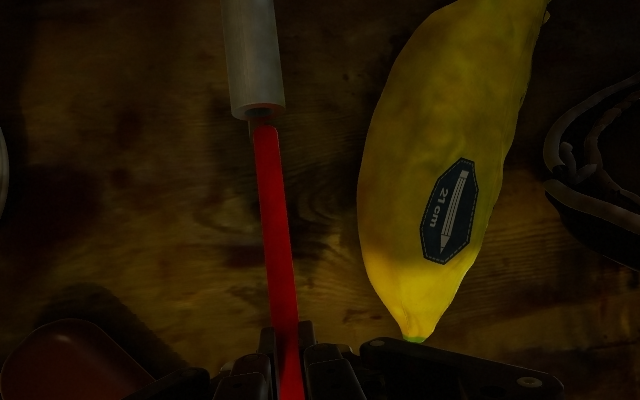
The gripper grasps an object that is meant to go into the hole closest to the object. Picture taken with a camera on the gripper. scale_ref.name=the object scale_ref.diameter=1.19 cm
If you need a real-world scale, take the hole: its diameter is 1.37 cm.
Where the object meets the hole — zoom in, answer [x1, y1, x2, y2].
[200, 70, 340, 210]
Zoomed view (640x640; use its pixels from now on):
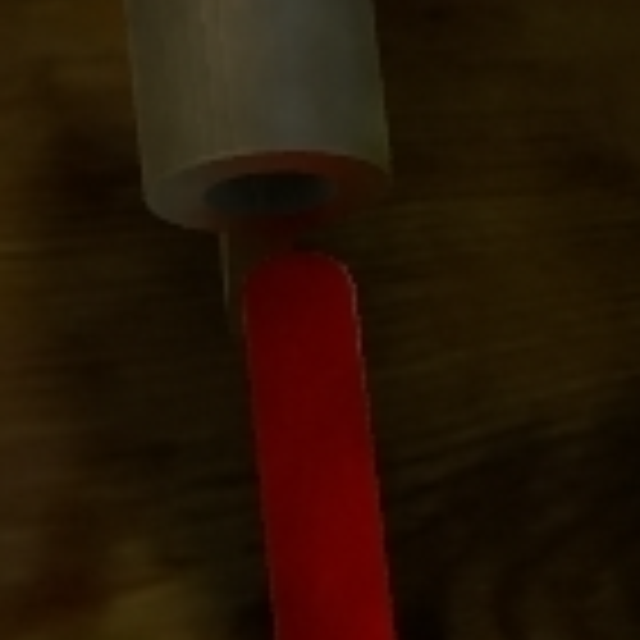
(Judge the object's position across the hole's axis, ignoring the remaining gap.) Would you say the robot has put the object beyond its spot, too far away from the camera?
Yes
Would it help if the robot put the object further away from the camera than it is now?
No
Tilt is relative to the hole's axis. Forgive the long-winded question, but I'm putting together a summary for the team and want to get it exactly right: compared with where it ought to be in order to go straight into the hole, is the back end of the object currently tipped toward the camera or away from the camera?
Toward
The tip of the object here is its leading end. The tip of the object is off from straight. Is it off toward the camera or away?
away
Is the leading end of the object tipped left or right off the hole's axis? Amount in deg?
0°
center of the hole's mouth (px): (270, 194)
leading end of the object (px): (295, 267)
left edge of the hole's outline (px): (201, 200)
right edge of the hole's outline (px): (338, 188)
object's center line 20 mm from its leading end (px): (314, 439)
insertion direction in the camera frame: [-0.12, -0.99, 0.10]
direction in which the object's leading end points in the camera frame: [-0.13, -0.95, 0.27]
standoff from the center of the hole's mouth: 4.0 mm
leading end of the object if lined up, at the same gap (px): (274, 232)
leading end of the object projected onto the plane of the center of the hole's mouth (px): (291, 232)
